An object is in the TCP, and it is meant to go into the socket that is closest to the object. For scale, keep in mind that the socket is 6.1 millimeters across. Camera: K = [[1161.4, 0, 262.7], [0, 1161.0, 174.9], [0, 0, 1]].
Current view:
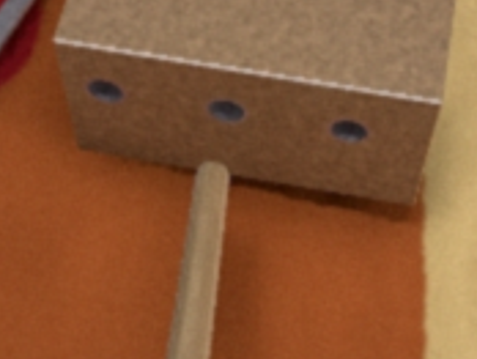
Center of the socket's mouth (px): (226, 111)
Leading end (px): (213, 170)
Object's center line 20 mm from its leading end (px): (200, 265)
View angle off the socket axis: 58°
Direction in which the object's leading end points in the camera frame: [0.06, -0.69, 0.72]
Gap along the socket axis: 14.3 mm
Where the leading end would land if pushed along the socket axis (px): (231, 96)
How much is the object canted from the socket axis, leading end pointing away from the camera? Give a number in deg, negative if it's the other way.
17
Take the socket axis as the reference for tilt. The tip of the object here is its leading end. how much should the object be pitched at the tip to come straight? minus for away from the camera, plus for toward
+17°
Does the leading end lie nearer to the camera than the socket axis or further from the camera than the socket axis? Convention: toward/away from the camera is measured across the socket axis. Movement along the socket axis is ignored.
Nearer
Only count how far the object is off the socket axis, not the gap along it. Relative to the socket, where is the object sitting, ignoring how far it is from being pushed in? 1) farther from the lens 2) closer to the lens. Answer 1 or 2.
2
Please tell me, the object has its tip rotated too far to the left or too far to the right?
Too far to the left.
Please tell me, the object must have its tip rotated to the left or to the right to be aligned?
To the right.
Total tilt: 17°
